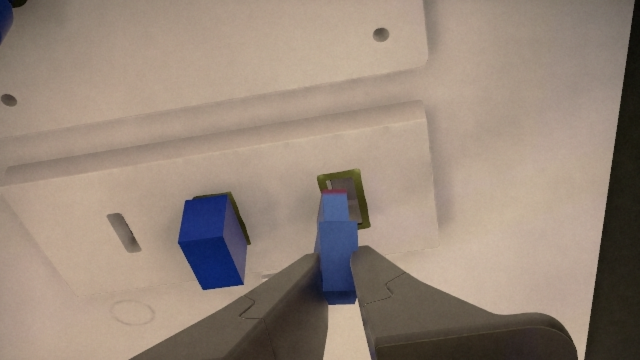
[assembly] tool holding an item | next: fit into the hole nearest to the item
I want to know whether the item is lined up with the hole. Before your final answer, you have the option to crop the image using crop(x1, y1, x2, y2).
crop(240, 140, 450, 350)
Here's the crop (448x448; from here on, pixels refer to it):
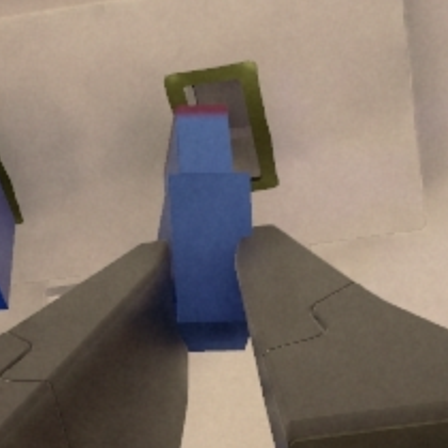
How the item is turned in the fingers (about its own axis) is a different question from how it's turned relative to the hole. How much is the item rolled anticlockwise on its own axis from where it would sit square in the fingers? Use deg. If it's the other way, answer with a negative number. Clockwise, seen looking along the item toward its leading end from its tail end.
-16
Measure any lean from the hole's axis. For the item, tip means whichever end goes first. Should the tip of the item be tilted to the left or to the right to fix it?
The tip should be tilted to the right.
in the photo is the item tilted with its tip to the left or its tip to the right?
left
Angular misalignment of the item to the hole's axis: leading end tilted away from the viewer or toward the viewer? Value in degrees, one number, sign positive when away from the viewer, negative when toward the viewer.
-16
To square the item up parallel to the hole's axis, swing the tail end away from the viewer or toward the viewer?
toward
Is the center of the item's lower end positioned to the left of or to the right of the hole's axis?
left
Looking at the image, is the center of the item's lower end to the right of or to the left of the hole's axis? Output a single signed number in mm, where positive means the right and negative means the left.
-3.9
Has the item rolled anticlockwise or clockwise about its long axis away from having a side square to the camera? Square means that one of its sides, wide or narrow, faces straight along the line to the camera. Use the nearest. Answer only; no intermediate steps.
clockwise
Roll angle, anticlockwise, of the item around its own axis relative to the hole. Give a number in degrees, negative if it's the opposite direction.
-15
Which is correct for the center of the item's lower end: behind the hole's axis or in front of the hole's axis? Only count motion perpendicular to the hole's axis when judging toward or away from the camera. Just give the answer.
in front
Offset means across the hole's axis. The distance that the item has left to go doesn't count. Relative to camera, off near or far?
Near
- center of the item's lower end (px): [193, 140]
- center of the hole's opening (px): [223, 135]
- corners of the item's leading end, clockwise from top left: [175, 105], [227, 104], [210, 173], [162, 174]
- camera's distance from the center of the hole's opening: 18.8 cm
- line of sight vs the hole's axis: 46°
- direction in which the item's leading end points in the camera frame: [-0.07, -0.86, 0.51]
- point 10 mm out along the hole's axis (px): [227, 191]
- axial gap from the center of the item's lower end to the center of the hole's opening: 5.0 mm
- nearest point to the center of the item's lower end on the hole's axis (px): [225, 162]
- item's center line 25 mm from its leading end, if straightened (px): [199, 298]
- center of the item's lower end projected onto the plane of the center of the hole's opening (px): [192, 113]
